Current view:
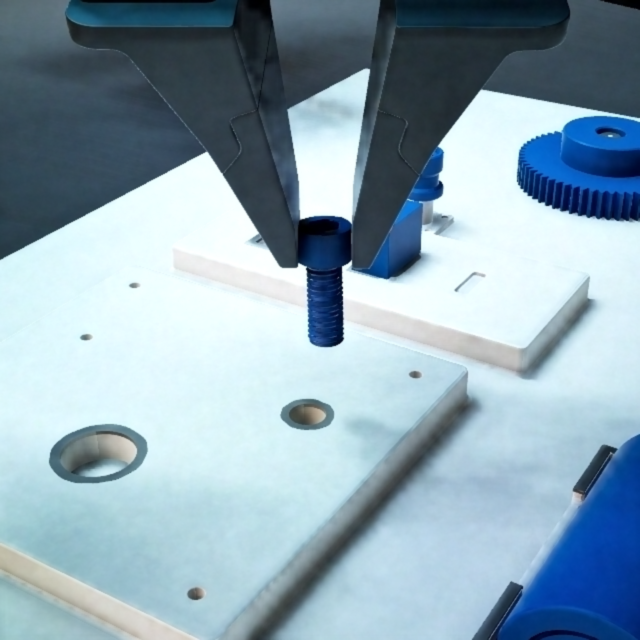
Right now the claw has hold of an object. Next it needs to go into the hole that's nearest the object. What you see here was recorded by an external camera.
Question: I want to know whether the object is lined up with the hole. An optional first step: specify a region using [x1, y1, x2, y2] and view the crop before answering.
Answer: [200, 230, 510, 540]
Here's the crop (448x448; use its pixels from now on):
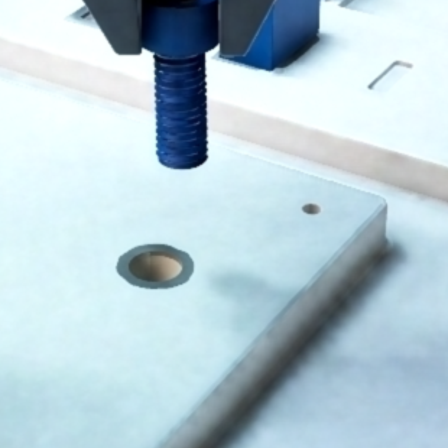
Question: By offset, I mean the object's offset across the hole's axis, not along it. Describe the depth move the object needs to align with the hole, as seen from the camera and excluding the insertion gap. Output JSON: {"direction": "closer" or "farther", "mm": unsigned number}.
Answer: {"direction": "closer", "mm": 3.0}
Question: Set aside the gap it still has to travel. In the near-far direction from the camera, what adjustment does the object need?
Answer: Move it nearer the camera.
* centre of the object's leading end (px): (182,158)
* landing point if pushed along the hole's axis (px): (182,255)
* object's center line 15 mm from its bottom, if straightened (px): (182,74)
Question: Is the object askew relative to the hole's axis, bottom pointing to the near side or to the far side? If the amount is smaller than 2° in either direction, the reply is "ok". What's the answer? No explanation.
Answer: near side
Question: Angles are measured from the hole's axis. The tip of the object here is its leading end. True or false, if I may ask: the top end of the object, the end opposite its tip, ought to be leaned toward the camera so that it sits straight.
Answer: True
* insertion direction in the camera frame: [0.00, 0.87, 0.50]
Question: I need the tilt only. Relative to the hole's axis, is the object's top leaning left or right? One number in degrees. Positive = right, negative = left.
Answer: -1
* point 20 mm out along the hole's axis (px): (154,161)
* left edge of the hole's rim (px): (128,266)
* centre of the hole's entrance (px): (155,266)
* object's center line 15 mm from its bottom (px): (180,71)
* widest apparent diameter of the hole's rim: 54 px
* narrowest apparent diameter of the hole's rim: 30 px
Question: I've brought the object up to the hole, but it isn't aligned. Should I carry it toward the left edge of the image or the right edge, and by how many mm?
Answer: The left edge, 4.4 mm
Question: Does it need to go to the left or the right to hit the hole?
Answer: left
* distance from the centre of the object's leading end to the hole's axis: 5.3 mm
